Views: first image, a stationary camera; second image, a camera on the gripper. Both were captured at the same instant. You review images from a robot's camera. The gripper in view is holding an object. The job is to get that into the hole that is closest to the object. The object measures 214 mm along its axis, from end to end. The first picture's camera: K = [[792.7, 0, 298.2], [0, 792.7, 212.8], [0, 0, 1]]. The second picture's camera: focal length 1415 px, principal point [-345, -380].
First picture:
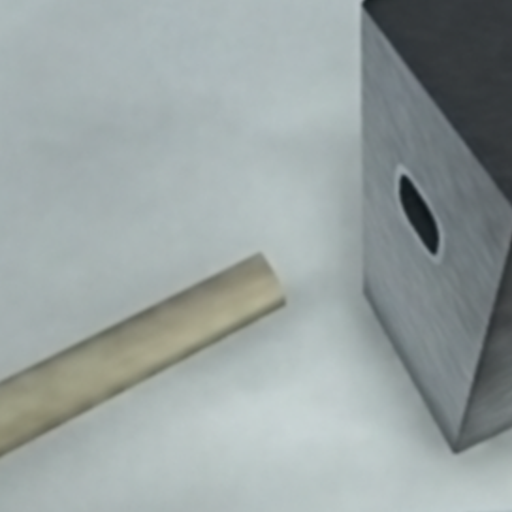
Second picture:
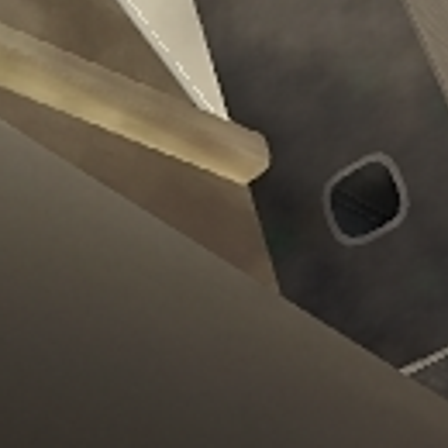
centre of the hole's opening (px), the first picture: [418, 214]
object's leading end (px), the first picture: [272, 278]
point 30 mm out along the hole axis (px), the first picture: [137, 330]
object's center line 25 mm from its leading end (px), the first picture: [21, 403]
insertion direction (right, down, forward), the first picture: [0.91, -0.36, 0.18]
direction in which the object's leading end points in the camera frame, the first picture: [0.88, -0.42, 0.23]
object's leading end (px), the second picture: [250, 158]
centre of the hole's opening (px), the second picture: [364, 199]
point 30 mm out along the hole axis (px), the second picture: [161, 89]
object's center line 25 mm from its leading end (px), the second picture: [57, 76]
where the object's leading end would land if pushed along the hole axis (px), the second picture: [359, 217]
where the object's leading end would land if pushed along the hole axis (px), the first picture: [425, 215]

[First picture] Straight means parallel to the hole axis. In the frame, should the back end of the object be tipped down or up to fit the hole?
up

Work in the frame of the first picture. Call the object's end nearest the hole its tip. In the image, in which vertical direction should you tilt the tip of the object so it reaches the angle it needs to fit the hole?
Down

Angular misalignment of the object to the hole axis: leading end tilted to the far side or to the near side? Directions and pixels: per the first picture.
far side

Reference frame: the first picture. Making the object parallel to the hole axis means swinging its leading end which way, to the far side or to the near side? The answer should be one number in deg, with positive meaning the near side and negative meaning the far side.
3
